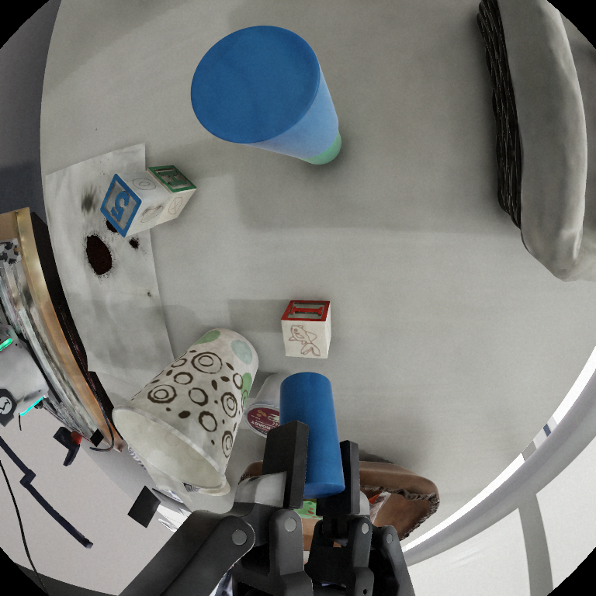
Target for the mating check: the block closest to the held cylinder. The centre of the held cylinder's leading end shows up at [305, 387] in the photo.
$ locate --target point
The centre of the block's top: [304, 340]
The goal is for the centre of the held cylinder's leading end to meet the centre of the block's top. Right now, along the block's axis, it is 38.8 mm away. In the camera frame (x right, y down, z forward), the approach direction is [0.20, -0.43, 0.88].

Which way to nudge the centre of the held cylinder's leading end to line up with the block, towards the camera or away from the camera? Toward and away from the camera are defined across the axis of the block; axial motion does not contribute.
towards
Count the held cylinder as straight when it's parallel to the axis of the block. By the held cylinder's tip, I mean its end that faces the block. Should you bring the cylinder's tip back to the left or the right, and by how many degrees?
The right, 14°
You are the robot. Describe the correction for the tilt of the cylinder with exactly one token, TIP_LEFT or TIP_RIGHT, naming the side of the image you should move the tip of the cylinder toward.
TIP_RIGHT
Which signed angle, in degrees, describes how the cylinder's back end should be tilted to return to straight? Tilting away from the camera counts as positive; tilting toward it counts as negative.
-5°
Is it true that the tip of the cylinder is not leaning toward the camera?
No
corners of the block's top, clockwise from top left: [280, 319], [325, 321], [327, 358], [285, 356]
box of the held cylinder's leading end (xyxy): [280, 371, 331, 402]
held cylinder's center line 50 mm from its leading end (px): [310, 472]
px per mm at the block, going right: 1.5
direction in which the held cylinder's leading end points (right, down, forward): [-0.02, -0.56, 0.83]
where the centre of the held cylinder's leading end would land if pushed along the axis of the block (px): [316, 347]
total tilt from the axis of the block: 15°
